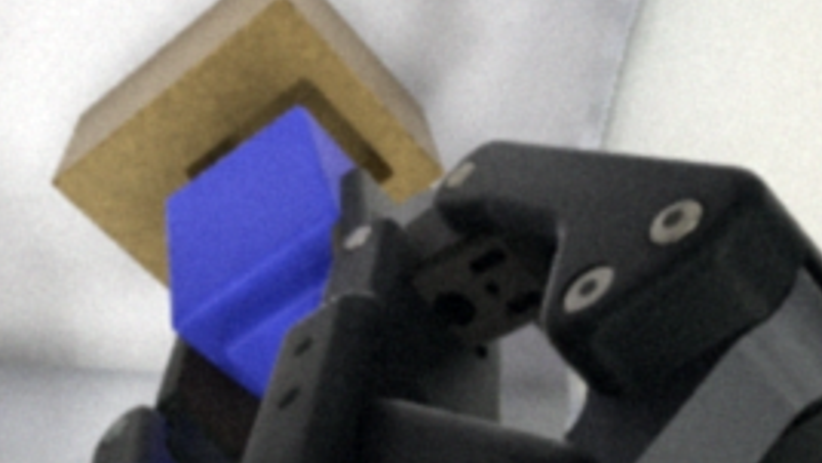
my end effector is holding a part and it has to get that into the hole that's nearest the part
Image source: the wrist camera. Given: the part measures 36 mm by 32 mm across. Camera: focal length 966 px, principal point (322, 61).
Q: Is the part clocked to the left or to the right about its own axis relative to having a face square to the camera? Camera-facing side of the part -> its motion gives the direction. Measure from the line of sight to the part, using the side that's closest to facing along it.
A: Left
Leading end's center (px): (275, 197)
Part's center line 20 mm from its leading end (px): (288, 256)
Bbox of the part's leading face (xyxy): [161, 99, 384, 285]
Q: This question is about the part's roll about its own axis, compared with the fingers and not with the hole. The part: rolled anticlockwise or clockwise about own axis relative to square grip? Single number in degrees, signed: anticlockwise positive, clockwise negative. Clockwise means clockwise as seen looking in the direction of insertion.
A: -4.0
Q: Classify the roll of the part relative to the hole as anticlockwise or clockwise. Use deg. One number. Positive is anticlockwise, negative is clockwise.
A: -3.7
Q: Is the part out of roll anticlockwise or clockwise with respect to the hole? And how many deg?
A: 3.7° clockwise
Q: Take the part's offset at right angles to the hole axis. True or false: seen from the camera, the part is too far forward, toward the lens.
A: True
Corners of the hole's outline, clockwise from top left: (181, 171), (305, 74), (396, 173), (275, 263)
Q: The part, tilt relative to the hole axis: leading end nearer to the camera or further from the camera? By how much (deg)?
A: 5.2° nearer
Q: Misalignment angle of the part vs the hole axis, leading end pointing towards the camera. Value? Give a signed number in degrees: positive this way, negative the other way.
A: 5.2
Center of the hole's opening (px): (289, 172)
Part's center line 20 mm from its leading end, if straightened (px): (275, 249)
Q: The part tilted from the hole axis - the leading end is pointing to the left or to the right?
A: Left
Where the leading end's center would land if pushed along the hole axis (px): (275, 163)
